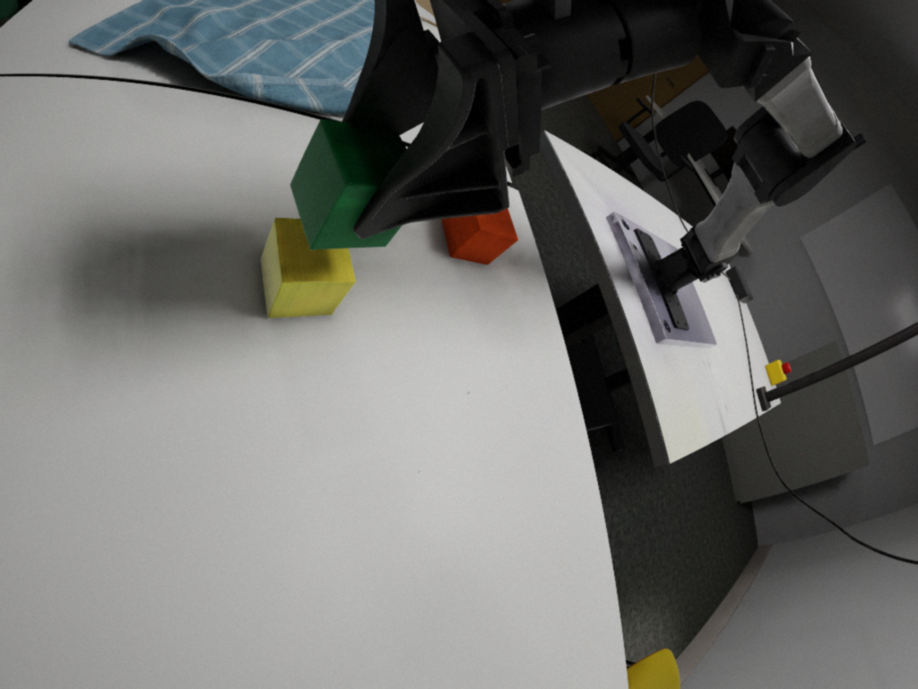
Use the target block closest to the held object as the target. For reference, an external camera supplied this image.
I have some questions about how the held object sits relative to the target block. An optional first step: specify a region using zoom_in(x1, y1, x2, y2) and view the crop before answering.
zoom_in(230, 120, 420, 310)
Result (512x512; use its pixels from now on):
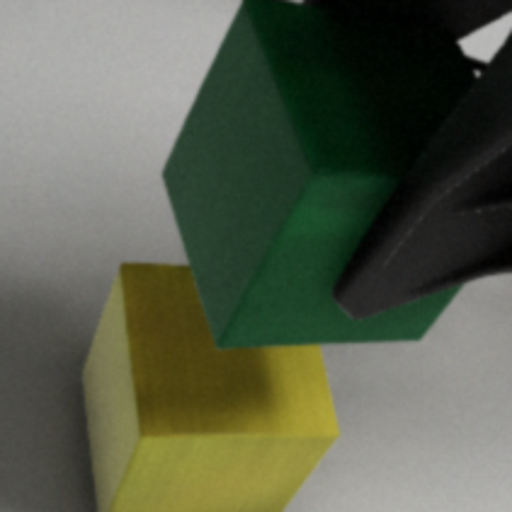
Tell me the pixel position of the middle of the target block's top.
(228, 346)
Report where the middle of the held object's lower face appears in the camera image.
(289, 256)
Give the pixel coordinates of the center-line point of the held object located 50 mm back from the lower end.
(392, 89)
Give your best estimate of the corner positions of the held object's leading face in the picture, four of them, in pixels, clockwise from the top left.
(159, 173), (351, 181), (421, 343), (215, 351)
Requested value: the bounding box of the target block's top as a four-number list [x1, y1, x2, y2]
[119, 259, 342, 437]
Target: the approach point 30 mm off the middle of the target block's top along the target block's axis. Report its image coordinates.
(270, 270)
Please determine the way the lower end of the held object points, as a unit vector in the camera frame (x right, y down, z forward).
[-0.58, 0.43, 0.69]
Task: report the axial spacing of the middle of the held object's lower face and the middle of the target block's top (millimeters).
33.8 mm
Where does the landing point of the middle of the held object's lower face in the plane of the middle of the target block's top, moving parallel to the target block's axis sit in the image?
(240, 342)
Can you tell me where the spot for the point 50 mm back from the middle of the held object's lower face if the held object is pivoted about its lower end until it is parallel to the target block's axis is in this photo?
(386, 97)
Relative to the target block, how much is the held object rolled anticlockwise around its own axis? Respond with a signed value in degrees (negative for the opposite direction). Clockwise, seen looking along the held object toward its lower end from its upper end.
7
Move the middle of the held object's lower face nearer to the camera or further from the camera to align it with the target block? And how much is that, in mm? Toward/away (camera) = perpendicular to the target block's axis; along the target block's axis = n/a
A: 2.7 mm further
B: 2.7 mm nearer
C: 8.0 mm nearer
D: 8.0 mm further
B
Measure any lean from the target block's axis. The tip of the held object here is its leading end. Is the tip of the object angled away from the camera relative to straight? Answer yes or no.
no
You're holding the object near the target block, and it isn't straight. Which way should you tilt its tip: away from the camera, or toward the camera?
away
